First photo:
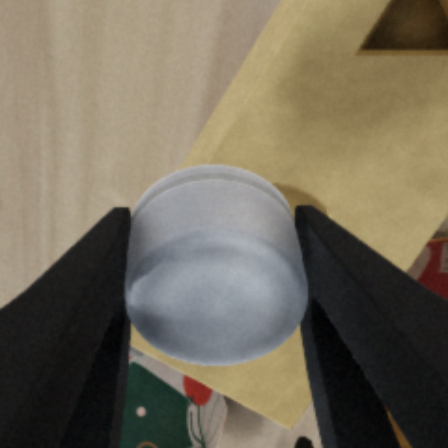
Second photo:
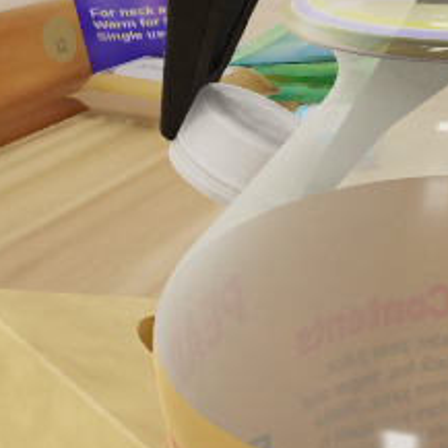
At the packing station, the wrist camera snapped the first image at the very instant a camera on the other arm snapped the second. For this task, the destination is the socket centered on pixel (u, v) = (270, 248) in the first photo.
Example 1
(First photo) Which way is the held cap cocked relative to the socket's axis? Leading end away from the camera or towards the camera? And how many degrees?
towards, 12.9 degrees
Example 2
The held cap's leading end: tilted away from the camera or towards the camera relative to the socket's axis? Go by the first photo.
towards
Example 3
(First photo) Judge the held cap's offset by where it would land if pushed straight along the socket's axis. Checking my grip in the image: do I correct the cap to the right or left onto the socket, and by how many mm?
Right, 11.4 mm
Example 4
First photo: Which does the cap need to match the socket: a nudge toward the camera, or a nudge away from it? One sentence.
It needs a nudge away from the camera.
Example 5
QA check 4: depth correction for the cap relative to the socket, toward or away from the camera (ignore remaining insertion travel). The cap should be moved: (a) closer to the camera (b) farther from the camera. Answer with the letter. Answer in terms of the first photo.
b
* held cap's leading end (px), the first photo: (211, 234)
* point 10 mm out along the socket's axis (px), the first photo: (276, 270)
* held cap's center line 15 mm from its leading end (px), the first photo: (215, 300)
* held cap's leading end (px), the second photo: (236, 180)
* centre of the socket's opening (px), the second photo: (217, 358)
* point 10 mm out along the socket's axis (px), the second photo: (239, 318)
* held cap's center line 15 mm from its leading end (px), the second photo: (264, 123)
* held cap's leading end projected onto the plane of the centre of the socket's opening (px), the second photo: (174, 301)
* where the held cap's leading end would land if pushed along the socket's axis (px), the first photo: (207, 170)
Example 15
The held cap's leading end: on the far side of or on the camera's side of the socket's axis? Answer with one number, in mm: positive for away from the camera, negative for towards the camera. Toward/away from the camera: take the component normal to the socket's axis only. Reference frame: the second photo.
21.4
